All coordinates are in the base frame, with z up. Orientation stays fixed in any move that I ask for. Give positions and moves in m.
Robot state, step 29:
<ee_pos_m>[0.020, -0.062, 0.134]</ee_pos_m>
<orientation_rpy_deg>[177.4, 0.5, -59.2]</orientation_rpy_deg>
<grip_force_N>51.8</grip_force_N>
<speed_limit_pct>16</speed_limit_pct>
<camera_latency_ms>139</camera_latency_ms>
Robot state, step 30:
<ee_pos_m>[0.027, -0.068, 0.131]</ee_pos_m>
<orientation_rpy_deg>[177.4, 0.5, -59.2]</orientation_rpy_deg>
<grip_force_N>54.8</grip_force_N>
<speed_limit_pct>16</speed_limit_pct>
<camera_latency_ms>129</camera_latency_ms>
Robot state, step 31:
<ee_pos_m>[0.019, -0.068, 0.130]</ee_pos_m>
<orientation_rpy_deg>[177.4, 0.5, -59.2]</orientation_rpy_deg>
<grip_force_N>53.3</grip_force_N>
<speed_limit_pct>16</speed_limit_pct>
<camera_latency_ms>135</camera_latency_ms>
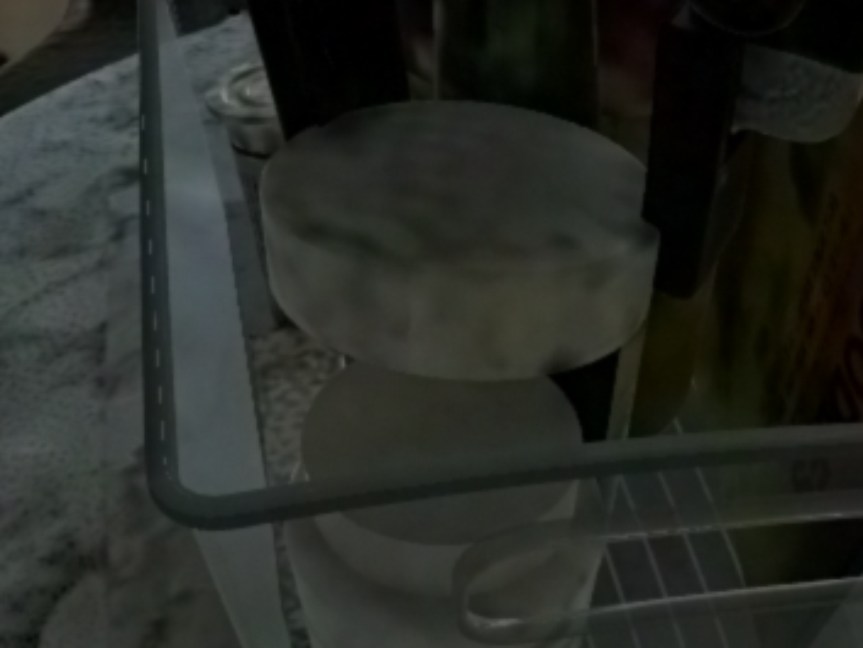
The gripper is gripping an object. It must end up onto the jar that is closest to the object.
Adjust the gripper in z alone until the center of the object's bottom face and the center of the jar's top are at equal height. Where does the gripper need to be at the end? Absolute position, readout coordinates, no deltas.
[0.019, -0.068, 0.101]
